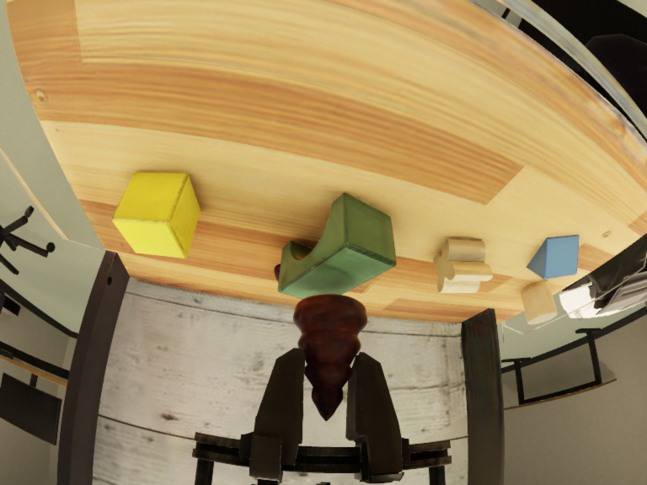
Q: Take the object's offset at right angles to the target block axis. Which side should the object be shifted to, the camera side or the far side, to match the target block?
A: The far side, 2.2 mm.
